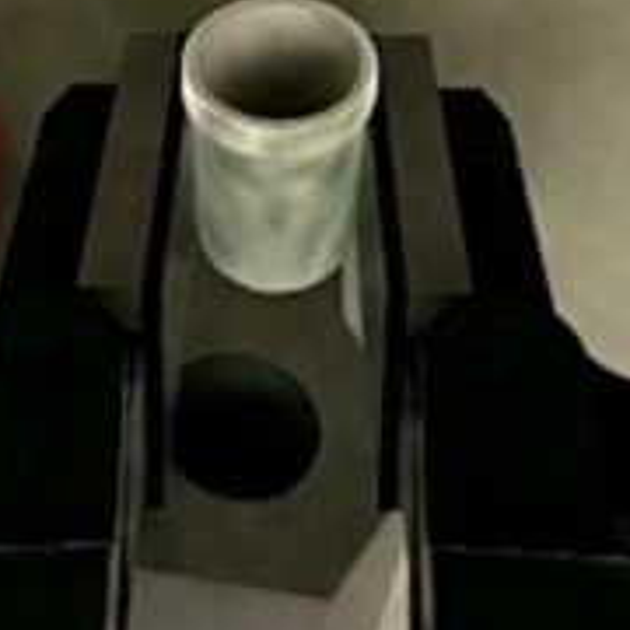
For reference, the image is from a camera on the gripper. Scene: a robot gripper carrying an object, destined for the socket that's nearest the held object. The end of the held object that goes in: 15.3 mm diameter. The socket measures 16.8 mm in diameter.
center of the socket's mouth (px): (238, 422)
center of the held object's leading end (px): (276, 235)
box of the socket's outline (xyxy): [155, 352, 320, 499]
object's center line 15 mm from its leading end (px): (278, 116)
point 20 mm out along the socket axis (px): (271, 276)
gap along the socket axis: 25.2 mm
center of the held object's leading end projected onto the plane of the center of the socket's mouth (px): (234, 421)
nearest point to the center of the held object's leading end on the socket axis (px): (280, 236)
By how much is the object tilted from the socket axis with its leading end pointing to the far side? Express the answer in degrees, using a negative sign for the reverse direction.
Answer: 4
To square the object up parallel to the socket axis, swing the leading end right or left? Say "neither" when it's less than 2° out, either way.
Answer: left
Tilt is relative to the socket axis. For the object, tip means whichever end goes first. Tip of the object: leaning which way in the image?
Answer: Right
